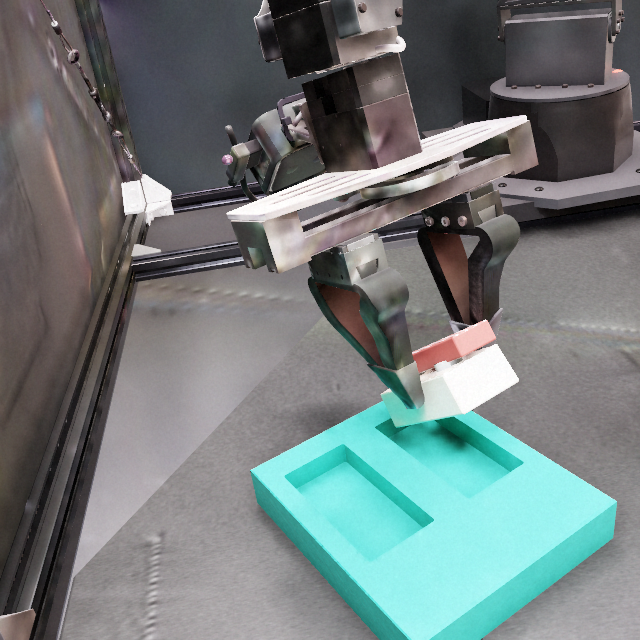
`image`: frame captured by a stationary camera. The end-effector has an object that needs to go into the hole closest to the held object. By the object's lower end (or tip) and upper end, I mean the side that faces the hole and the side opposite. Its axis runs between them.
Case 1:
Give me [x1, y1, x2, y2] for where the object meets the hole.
[330, 300, 600, 570]
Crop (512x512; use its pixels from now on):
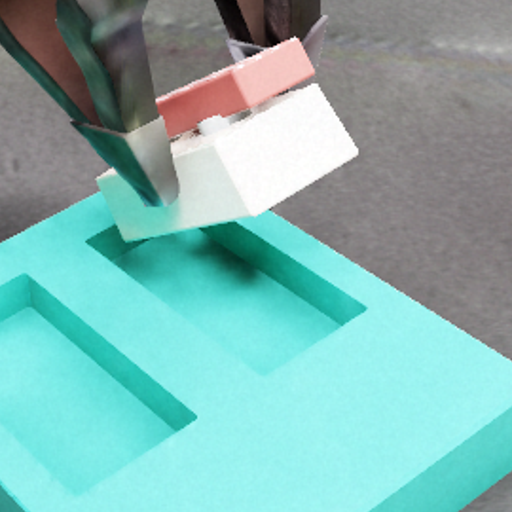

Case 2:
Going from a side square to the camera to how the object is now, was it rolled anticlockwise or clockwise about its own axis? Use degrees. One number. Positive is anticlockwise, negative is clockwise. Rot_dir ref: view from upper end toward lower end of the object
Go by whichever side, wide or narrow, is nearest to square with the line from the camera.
30

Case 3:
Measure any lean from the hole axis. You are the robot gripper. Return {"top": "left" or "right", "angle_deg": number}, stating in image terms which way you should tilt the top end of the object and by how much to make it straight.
{"top": "right", "angle_deg": 24}

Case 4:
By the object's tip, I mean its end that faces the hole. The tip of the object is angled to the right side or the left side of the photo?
It is angled to the right side.

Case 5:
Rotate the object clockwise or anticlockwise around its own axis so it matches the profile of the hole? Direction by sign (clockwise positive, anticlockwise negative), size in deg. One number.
-2

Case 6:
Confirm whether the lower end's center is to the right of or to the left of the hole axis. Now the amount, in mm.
Right, 5.2 mm

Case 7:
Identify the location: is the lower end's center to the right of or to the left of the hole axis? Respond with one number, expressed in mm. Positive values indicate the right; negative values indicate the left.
5.2

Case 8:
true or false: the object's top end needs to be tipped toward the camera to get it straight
true

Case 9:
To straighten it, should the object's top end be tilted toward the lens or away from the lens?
Toward the lens, 30 degrees.
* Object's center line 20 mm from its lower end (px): (201, 137)
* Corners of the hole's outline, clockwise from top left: (83, 240), (183, 186), (370, 308), (262, 377)
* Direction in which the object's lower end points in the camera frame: [0.44, 0.89, -0.08]
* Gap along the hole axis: 22.9 mm
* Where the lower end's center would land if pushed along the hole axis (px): (238, 272)
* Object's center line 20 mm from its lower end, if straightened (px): (233, 143)
